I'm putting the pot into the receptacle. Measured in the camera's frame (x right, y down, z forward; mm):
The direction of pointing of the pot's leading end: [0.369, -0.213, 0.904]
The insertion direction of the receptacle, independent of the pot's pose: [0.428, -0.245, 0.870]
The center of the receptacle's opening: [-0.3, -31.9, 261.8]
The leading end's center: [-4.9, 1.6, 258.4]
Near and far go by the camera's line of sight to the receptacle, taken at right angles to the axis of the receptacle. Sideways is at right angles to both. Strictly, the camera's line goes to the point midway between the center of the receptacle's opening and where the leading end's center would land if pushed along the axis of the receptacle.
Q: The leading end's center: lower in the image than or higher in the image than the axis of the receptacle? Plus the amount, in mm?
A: Lower, 28.5 mm

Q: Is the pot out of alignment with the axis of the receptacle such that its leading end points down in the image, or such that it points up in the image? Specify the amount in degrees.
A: Down, 0.4°

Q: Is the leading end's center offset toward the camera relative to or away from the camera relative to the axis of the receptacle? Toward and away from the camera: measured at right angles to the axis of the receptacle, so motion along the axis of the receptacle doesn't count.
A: Away

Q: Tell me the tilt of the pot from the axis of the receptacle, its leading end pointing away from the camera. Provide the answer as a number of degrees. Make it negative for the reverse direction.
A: +4.3
